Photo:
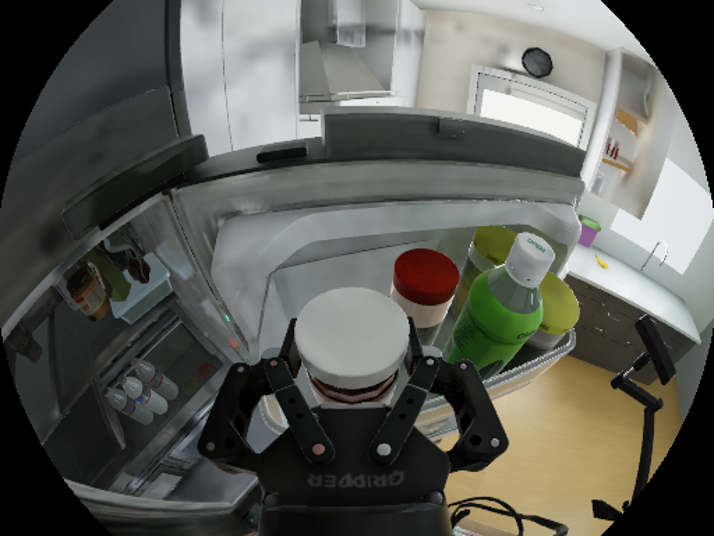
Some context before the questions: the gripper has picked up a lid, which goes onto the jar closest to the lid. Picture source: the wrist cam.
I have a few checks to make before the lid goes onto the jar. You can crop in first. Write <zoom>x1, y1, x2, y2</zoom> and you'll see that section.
<zoom>270, 290, 420, 440</zoom>
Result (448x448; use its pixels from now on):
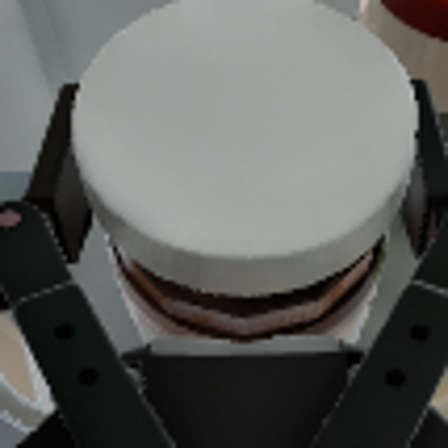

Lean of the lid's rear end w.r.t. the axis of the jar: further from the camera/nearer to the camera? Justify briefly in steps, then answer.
If it were straight, the lid would be seen about 32° from end-on
It's seen about 36° from end-on
Its rear end leans 36 - 32 = 4° further from the camera, so its lower end points nearer to the camera
=> Further

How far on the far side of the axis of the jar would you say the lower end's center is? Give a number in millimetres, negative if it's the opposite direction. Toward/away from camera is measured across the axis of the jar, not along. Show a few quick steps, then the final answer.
Lower end at (245, 148), jar at (246, 186)
Gap along the axis ≈ 13.2 mm
Pushed straight on, it lands at (246, 176)
Its miss has a component of 9.4 px further from the camera
Scale that way ≈ 3.61 px/mm
Offset = 9.4 / 3.61 = 2.6 mm
=> +2.6

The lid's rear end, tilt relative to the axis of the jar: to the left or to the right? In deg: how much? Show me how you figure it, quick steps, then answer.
Lower end at (245, 148)
10 mm back along its center line: (245, 121)
If it were straight, that would be at (244, 124)
The difference has a component of 0.5 px to the right
At about 4.66 px/mm, that's 0.5 / 4.66 = 0.1 mm
Its rear end leans asin(0.1 / 10) = 1° that way, so its lower end points to the left
=> 1 degree right

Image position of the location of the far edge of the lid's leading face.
(241, 32)

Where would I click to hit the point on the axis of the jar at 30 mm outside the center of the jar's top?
(243, 116)

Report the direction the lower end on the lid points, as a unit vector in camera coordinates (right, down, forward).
[-0.01, 0.79, 0.61]
